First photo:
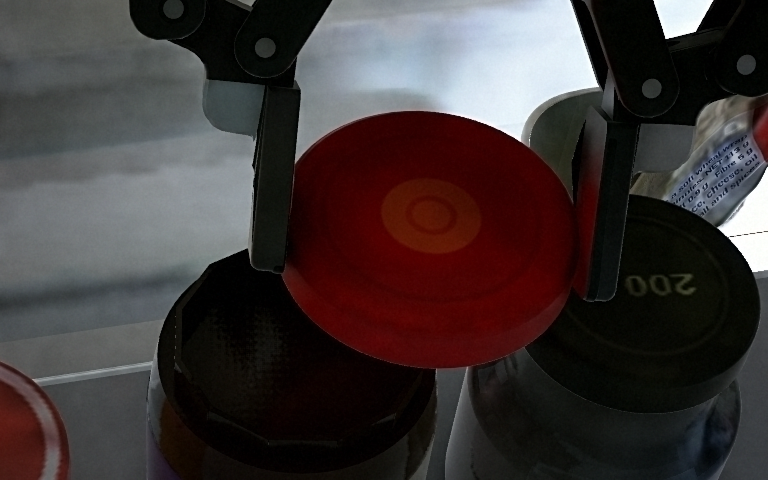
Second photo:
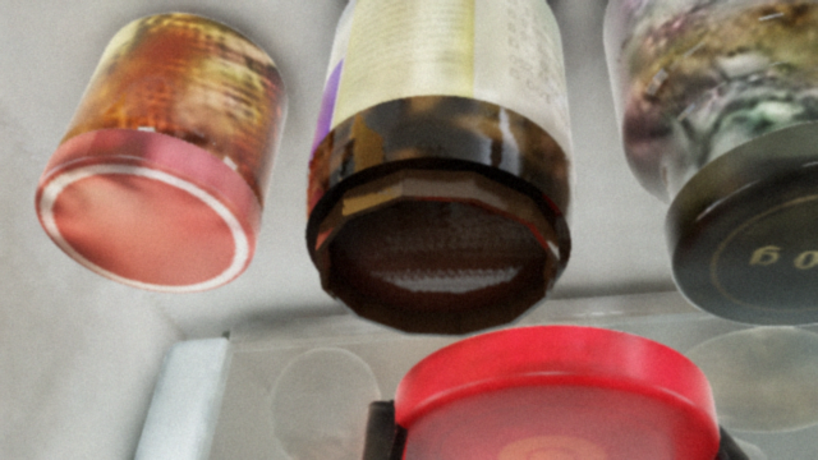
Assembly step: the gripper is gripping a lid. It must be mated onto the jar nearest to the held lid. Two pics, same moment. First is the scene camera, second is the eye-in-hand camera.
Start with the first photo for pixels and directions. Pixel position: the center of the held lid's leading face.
(425, 249)
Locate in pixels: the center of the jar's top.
(299, 336)
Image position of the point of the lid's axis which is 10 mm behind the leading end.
(430, 218)
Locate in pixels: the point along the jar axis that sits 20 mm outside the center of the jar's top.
(305, 281)
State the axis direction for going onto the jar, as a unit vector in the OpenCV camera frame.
[-0.11, 0.64, 0.76]
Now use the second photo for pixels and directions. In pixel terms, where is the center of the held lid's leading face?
(548, 407)
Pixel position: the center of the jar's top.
(435, 275)
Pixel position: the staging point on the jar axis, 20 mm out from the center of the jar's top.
(432, 349)
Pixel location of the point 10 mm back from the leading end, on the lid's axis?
(551, 453)
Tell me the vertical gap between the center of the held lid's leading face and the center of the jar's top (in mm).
32
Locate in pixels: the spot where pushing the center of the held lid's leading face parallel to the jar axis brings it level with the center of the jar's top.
(540, 280)
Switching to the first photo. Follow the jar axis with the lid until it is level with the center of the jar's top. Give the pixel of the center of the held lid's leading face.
(407, 340)
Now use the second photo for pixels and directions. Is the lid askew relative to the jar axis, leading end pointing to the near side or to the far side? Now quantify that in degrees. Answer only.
1 degree to the far side
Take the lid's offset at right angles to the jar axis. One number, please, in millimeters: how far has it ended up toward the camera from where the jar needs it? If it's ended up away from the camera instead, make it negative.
-2 mm
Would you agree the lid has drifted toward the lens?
No
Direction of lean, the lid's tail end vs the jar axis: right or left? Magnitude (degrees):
0 degrees
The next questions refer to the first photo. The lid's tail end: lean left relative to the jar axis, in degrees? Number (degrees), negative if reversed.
0
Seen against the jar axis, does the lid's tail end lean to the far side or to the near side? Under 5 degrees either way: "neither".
neither
